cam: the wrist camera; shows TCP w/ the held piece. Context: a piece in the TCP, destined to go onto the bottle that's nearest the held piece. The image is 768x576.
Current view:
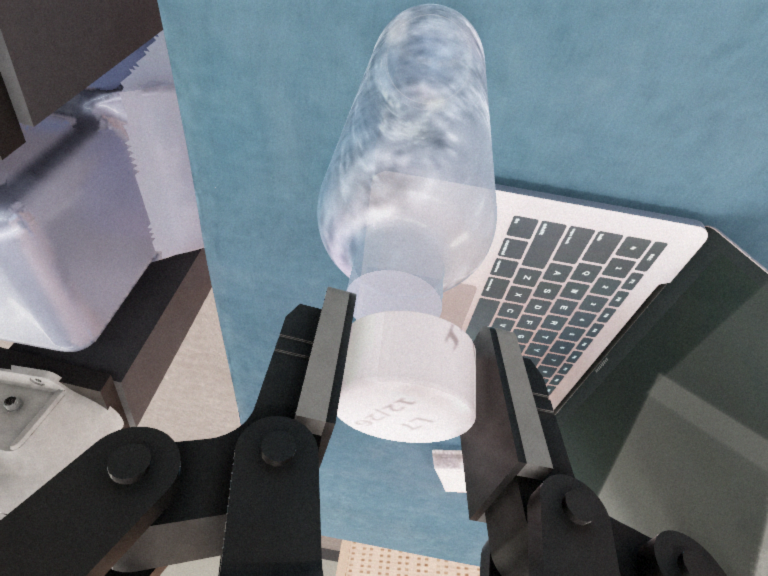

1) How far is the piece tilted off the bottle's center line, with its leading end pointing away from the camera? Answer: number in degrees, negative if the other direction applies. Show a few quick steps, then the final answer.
If it were straight, the piece would be seen about 55° from end-on
It's seen about 59° from end-on
Its back end leans 59 - 55 = 4° further from the camera, so its leading end points nearer to the camera
Answer: -4

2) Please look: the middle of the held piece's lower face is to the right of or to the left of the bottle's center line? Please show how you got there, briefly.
Leading end at (407,349), bottle at (393,304)
Gap along the axis ≈ 15.0 mm
Pushed straight on, it lands at (413,302)
Its miss has a component of 20.1 px to the right
Scale that way ≈ 3.77 px/mm
Offset = 20.1 / 3.77 = 5.3 mm
Answer: right

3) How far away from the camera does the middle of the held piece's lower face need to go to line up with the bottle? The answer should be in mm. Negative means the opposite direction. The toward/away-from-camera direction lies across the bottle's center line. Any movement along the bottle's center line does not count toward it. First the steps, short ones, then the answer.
Leading end at (407,349), bottle at (393,304)
Gap along the axis ≈ 15.0 mm
Pushed straight on, it lands at (413,302)
Its miss has a component of 4.7 px nearer to the camera
Scale that way ≈ 2.46 px/mm
Offset = 4.7 / 2.46 = 1.9 mm
Answer: 1.9

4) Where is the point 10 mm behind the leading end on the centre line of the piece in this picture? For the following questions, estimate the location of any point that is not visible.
(404,387)

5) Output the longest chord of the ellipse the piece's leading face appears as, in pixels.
134

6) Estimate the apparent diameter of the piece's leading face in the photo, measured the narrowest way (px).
70

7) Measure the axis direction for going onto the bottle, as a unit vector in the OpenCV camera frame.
[0.14, -0.73, 0.67]

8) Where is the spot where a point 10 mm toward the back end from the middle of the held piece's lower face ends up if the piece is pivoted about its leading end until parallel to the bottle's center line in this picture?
(403,385)

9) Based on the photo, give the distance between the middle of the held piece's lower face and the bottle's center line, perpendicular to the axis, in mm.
5.7

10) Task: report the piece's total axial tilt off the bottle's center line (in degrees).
4
